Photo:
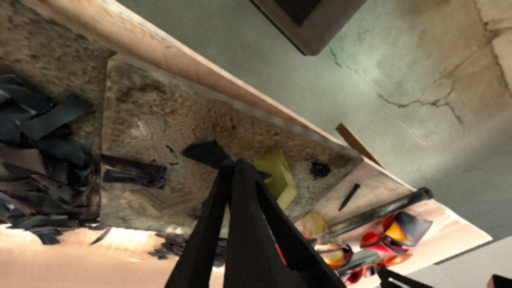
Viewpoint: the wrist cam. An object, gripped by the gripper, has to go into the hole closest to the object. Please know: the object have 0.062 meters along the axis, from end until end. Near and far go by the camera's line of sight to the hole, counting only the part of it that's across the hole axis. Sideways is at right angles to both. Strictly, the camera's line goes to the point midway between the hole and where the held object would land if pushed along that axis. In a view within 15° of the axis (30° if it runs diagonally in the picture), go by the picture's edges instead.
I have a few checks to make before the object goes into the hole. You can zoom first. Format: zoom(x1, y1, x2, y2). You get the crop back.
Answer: zoom(170, 120, 290, 240)
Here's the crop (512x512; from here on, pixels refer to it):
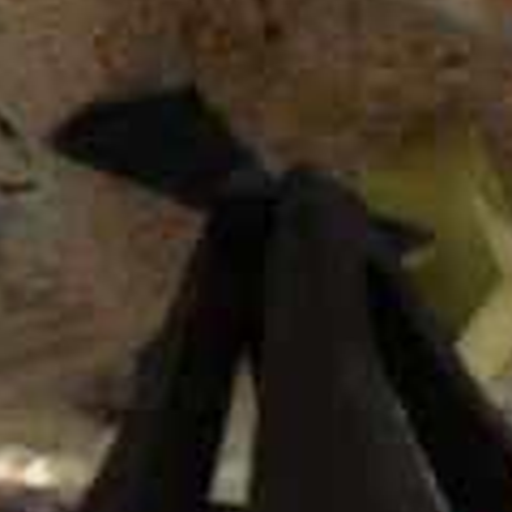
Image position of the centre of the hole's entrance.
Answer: (399, 265)
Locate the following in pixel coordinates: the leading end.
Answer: (390, 260)
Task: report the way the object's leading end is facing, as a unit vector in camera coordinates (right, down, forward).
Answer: [0.56, 0.43, 0.71]
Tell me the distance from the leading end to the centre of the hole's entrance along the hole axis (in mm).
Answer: 3 mm
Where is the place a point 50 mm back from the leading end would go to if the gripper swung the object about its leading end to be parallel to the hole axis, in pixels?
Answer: (250, 189)
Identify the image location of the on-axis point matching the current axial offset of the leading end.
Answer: (392, 262)
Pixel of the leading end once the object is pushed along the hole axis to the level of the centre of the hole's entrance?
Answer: (397, 263)
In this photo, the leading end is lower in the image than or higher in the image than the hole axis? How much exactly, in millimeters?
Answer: 0 mm
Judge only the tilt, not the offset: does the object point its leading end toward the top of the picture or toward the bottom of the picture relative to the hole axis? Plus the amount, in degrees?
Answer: down, 1 degree
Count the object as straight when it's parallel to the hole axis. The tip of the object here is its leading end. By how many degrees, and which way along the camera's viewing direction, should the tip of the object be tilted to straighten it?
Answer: 17° away from the camera
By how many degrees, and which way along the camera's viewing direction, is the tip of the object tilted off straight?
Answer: 17° toward the camera
